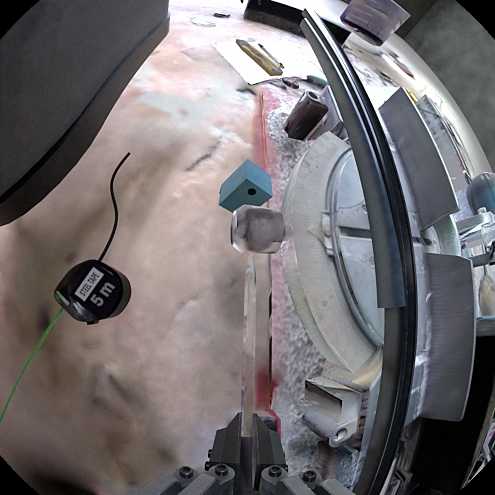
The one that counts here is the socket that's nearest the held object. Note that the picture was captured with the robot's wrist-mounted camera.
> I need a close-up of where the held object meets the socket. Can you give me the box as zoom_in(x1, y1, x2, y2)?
zoom_in(170, 150, 330, 310)
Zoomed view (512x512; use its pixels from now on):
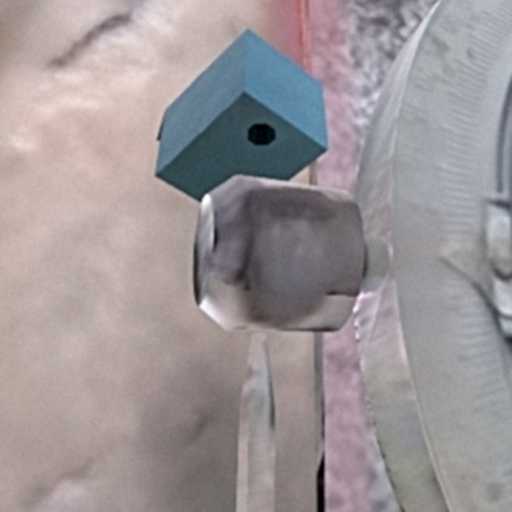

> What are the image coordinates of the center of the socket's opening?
(261, 134)

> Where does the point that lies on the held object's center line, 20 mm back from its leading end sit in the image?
(257, 406)

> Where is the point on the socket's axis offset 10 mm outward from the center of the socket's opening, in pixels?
(261, 155)

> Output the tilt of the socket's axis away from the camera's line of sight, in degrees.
40

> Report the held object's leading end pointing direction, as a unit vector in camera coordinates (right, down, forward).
[0.02, -0.84, 0.54]

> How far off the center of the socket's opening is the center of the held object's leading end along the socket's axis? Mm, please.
72 mm

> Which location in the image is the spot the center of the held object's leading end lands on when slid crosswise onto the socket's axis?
(259, 321)

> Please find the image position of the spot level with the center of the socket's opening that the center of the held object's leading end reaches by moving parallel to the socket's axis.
(260, 150)

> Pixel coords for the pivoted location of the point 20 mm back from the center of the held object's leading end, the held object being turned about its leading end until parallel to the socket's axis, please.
(258, 404)

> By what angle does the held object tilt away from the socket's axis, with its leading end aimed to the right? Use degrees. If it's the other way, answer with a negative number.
0

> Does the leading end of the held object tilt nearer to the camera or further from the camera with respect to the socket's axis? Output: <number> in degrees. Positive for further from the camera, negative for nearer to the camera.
-3

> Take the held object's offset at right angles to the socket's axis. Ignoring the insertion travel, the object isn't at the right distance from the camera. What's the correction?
Bring it closer to the camera.

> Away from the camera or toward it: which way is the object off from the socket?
away

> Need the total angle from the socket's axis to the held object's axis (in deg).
3
